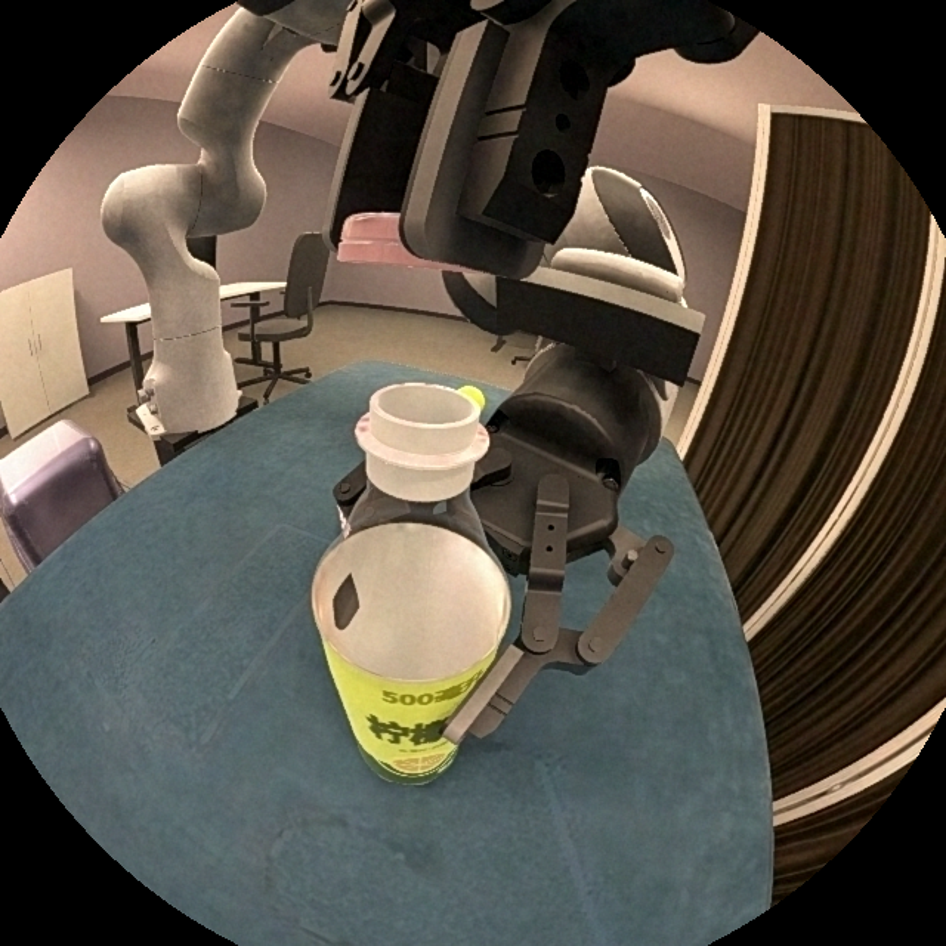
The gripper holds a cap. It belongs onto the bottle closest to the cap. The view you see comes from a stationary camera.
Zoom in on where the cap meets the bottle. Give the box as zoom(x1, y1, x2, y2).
zoom(250, 210, 590, 550)
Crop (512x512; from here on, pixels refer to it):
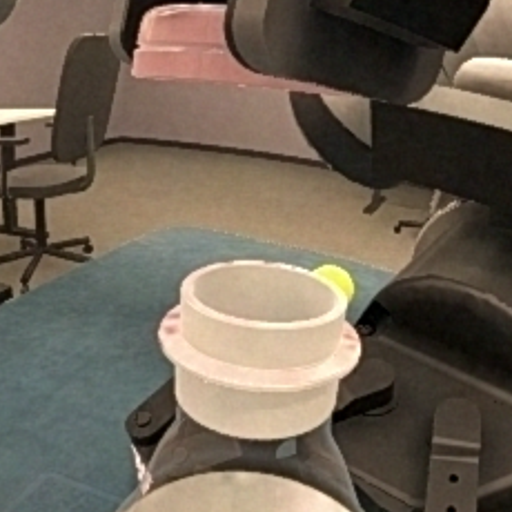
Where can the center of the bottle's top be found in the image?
(264, 288)
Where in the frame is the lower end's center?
(249, 82)
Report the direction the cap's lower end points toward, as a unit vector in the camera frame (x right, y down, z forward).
[-0.16, 0.82, 0.54]
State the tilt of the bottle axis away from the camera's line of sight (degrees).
68
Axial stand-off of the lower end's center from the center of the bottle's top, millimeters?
29.8 mm
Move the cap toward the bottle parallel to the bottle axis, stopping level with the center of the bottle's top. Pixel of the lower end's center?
(229, 302)
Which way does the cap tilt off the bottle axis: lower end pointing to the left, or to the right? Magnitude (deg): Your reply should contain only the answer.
1 degree left
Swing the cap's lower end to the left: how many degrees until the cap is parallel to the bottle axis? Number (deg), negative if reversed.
-1
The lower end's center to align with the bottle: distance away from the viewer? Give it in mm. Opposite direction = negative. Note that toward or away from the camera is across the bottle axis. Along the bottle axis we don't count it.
+6.1
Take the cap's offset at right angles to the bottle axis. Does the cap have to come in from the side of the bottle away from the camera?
No
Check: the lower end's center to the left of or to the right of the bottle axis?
Left
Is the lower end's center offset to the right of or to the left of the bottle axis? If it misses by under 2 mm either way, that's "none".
Left
